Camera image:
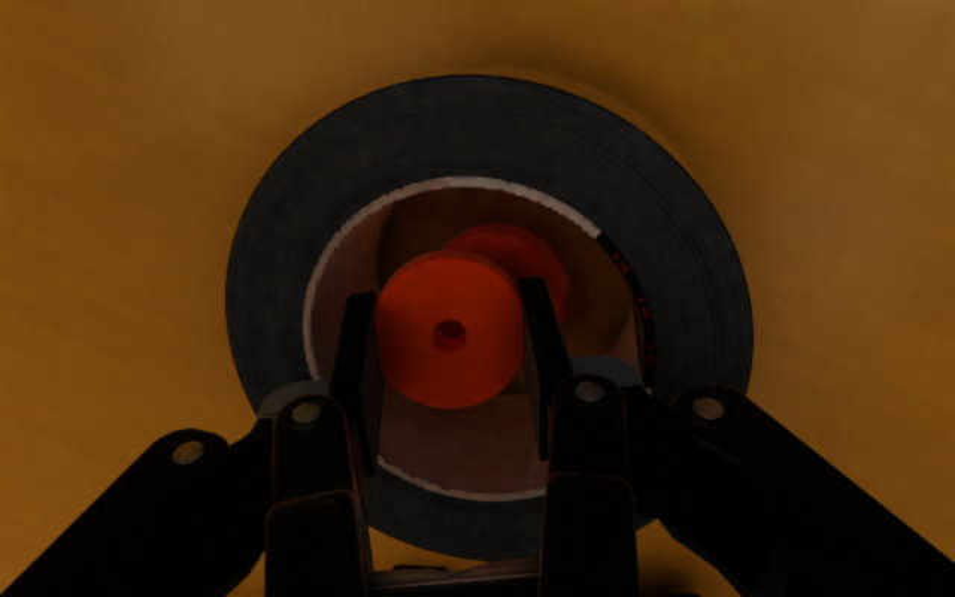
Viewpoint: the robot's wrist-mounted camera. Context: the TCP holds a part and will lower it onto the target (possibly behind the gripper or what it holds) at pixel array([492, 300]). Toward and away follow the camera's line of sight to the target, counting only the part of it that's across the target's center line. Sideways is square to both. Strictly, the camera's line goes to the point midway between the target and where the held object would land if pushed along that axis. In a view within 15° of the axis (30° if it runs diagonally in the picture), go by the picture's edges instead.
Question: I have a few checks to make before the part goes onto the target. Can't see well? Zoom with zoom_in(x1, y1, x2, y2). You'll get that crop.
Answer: zoom_in(300, 150, 680, 530)
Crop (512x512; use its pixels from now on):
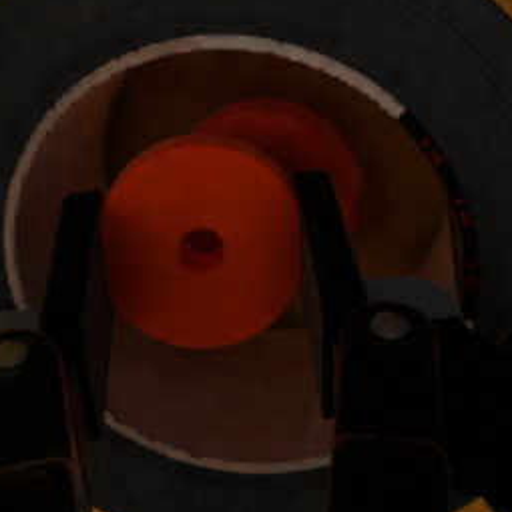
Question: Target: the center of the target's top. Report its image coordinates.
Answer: (258, 201)
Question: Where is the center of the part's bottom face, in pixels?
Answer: (202, 232)
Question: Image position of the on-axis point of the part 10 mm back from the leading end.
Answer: (202, 251)
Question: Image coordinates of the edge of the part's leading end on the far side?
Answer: (165, 319)
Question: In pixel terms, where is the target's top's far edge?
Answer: (222, 276)
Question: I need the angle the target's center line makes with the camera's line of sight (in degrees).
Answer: 24°
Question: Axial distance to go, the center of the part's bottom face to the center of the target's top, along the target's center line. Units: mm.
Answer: 16.4 mm
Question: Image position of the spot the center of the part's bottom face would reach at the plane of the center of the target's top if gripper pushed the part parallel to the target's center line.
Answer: (220, 198)
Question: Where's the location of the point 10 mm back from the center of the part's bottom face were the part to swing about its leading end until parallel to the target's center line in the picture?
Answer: (190, 256)
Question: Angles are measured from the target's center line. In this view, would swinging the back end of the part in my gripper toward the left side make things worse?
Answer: No
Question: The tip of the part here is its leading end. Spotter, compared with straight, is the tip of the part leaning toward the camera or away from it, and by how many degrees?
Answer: Away from the camera, 10°
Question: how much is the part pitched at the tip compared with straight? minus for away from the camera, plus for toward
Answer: -10°
